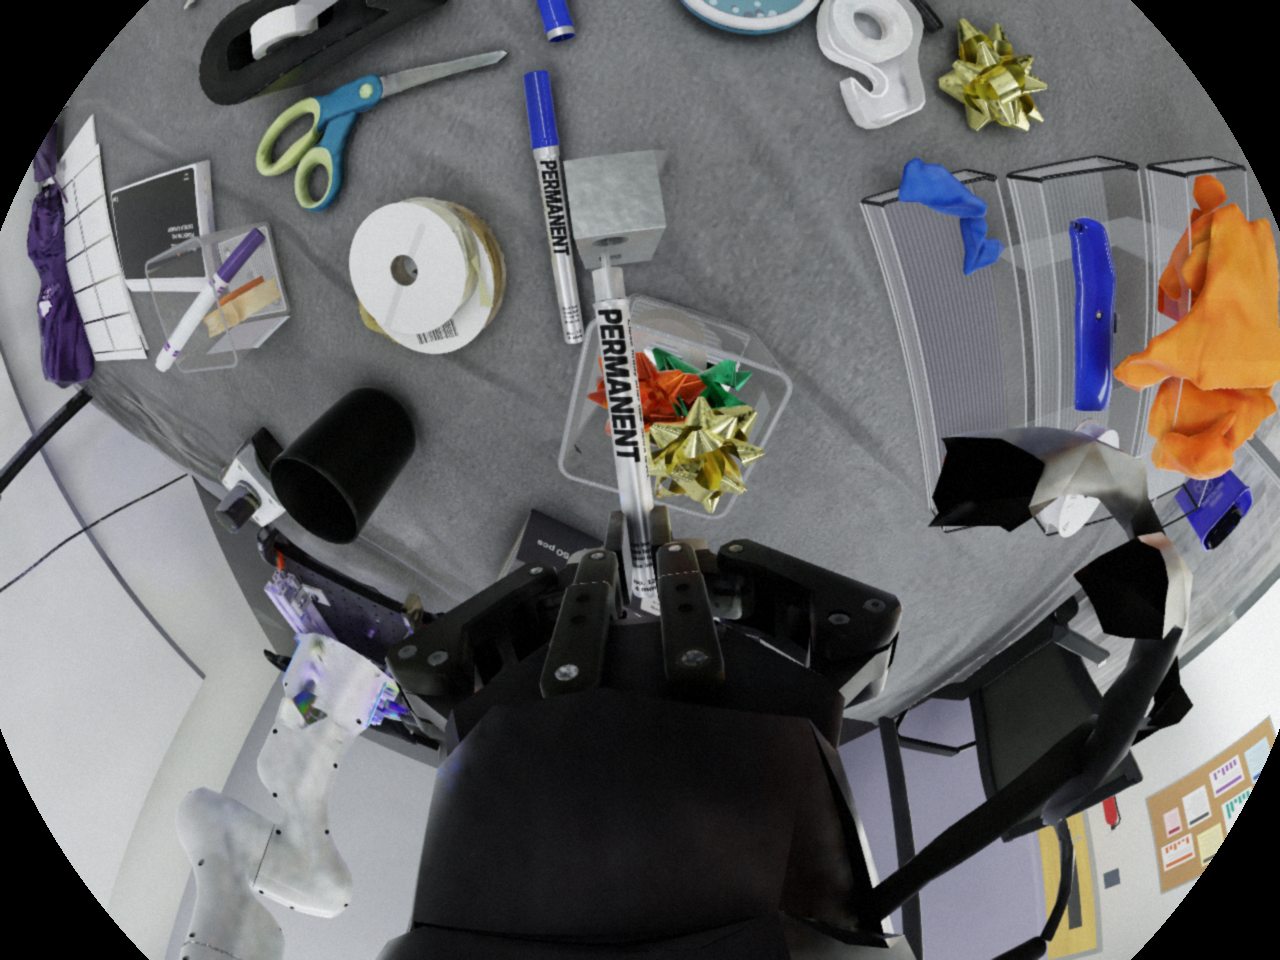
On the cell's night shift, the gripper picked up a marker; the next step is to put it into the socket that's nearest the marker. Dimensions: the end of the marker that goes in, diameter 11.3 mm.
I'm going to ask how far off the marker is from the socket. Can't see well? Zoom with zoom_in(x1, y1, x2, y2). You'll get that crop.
zoom_in(540, 220, 670, 350)
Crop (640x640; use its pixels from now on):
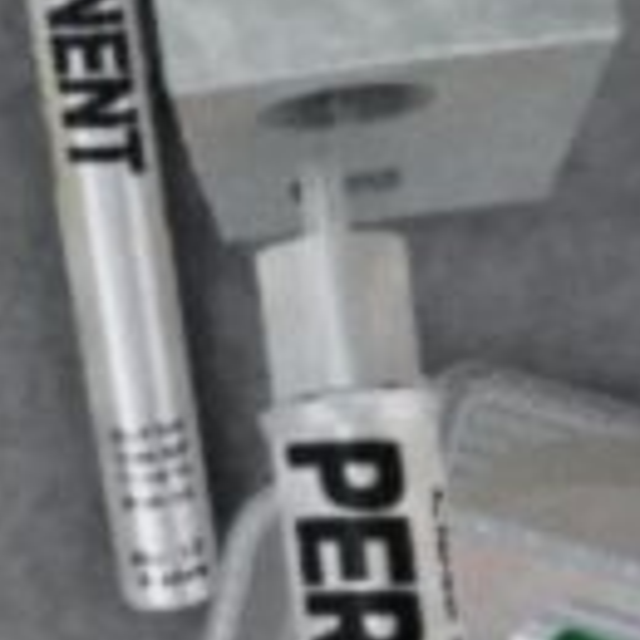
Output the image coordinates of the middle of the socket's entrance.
[345, 106]
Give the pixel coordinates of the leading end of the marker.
[317, 147]
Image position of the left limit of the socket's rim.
[253, 120]
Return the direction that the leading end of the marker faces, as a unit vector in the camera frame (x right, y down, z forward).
[-0.12, -0.97, -0.23]
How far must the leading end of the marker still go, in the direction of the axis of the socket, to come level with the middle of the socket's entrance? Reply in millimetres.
2.9 mm
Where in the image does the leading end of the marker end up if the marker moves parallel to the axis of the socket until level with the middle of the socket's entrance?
[312, 111]
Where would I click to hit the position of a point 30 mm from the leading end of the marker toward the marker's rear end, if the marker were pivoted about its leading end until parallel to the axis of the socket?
[372, 522]
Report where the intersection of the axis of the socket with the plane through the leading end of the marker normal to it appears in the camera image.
[351, 142]
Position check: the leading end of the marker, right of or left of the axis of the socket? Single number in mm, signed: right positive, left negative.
-2.6
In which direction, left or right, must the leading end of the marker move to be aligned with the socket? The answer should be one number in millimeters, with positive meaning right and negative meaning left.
2.6
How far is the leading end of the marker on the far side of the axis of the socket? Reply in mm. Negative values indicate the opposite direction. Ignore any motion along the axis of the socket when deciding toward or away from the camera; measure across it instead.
-0.2
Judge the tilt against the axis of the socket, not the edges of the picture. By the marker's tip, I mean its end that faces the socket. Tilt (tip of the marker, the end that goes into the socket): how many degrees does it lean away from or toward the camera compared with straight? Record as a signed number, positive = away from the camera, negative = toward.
3.2°
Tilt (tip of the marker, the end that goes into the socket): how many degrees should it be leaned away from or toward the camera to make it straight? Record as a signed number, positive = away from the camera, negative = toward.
-3.2°
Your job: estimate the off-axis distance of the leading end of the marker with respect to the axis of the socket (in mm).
2.6 mm
